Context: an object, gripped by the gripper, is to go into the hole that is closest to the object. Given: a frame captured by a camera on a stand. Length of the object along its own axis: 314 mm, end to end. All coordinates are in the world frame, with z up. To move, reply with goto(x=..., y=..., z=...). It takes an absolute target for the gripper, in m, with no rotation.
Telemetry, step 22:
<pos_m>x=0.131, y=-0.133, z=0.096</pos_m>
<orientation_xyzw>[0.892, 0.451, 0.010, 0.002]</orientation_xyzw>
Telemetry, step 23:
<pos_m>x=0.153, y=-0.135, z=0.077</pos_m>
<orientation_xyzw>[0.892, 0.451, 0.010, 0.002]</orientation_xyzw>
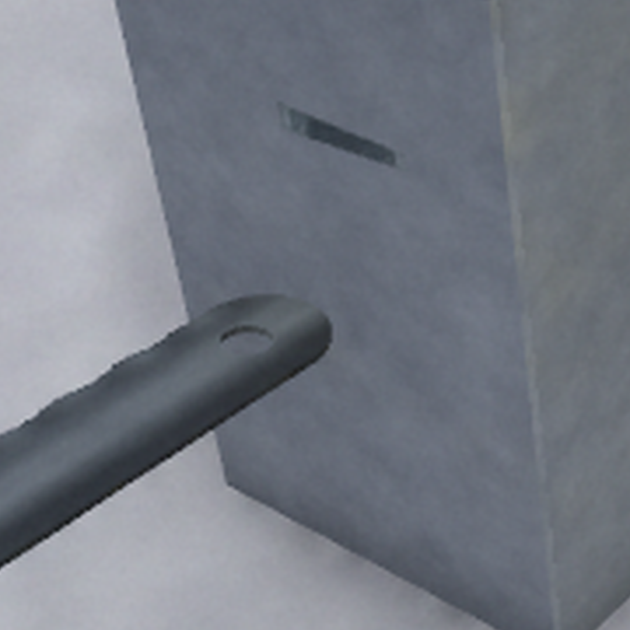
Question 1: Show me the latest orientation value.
[0.892, 0.451, 0.010, 0.002]
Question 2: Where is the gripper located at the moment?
x=0.153, y=-0.135, z=0.077
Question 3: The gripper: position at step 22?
x=0.131, y=-0.133, z=0.096
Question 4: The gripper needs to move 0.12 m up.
goto(x=0.153, y=-0.135, z=0.197)
